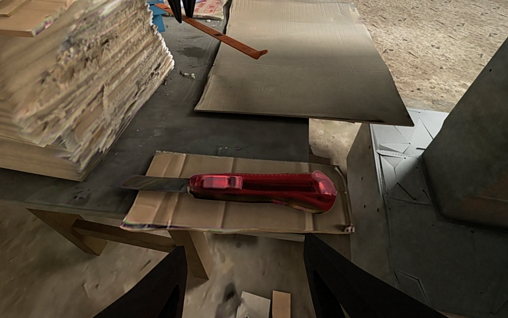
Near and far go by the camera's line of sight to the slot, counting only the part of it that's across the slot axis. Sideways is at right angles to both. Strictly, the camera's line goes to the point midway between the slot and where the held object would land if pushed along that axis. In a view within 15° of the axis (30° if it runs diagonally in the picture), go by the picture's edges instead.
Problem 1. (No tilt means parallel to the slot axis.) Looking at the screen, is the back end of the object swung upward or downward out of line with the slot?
downward
